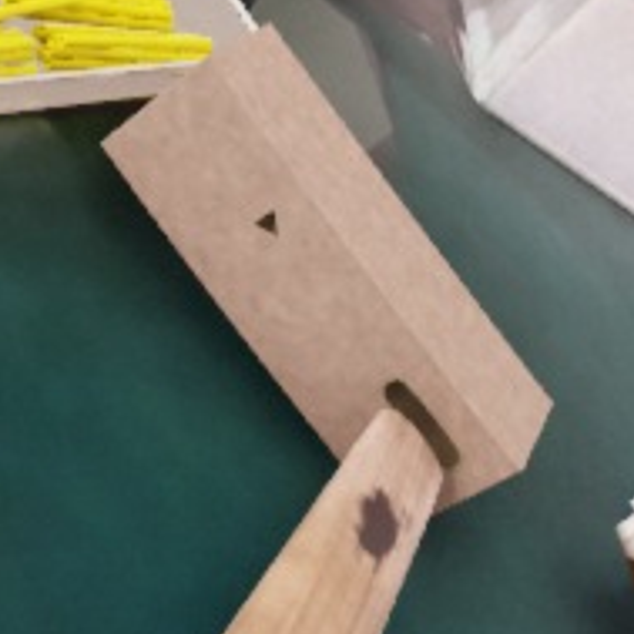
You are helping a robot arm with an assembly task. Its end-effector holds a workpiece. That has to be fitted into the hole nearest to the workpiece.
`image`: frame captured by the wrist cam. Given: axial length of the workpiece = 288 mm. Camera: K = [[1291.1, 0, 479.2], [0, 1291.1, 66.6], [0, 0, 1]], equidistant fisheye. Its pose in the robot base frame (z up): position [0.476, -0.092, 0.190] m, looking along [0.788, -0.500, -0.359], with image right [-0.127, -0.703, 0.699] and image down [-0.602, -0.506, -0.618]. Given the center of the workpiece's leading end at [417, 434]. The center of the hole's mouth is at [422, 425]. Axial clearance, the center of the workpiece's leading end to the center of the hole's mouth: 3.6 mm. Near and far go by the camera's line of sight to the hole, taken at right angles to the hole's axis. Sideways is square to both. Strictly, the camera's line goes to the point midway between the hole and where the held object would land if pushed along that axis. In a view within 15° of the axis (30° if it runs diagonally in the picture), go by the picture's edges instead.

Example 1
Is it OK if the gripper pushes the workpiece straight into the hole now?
No. Swing the workpiece's rear end 2.1° left and 2.6° away from the camera, pivoting on its leading end. Then guide it straight in.

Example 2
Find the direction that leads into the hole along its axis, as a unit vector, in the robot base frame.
[0.85, -0.53, 0.00]

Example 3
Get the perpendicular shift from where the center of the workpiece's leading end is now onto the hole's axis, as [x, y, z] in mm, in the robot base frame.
[0.1, 0.2, 0.4]
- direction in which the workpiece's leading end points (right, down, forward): [0.21, -0.22, 0.95]
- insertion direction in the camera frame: [0.26, -0.24, 0.93]
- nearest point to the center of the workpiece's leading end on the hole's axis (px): [417, 432]
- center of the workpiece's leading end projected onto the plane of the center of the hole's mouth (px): [422, 426]
